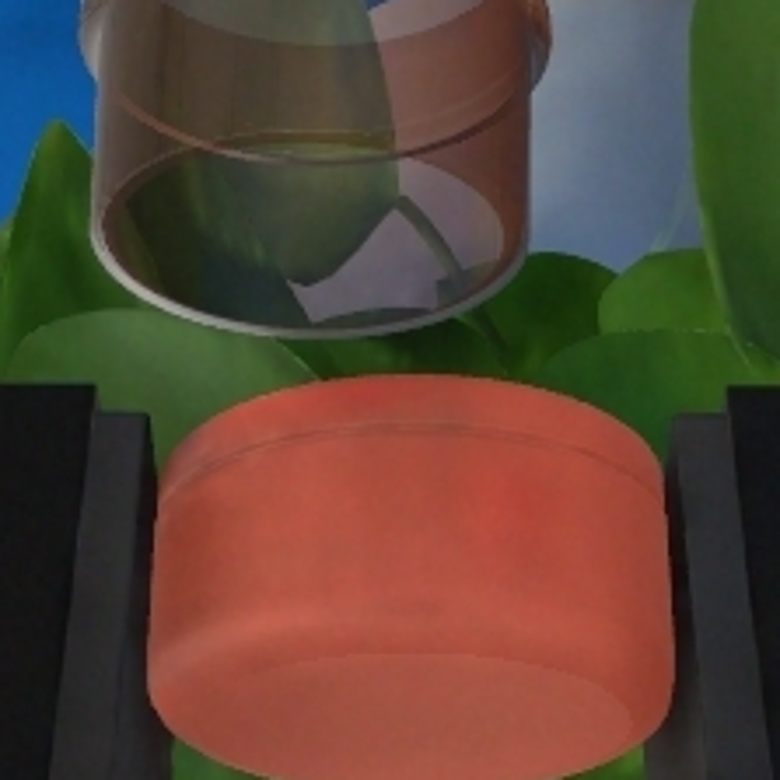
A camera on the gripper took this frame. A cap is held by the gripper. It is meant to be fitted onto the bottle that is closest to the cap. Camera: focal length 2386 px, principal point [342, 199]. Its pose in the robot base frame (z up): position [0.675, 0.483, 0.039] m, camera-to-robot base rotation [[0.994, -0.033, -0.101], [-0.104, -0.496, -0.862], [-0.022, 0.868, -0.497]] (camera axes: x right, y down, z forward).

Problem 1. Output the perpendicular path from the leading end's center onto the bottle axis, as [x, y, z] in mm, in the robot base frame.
[-5.1, 10.7, 0.0]
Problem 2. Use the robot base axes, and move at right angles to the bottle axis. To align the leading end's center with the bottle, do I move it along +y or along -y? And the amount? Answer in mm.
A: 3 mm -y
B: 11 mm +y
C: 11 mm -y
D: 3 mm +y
B
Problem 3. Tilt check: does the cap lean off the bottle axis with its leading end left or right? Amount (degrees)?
1° left
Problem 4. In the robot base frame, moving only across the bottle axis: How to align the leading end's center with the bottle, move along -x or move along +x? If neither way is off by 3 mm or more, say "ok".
-x
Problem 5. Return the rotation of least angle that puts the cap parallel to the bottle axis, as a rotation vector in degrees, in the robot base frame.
[1, -1, 0]
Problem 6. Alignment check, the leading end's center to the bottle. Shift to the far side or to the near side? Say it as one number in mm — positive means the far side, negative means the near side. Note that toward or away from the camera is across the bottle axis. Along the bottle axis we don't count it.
-10
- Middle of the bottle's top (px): [309, 243]
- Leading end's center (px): [410, 481]
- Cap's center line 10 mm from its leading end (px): [411, 643]
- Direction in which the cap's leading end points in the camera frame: [0.01, -0.86, 0.51]
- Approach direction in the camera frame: [0.02, -0.87, 0.50]
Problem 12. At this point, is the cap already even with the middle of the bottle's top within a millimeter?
No
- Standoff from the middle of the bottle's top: 10 mm
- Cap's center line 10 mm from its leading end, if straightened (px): [409, 643]
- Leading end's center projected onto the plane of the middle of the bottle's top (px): [412, 324]
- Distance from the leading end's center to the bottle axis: 12 mm
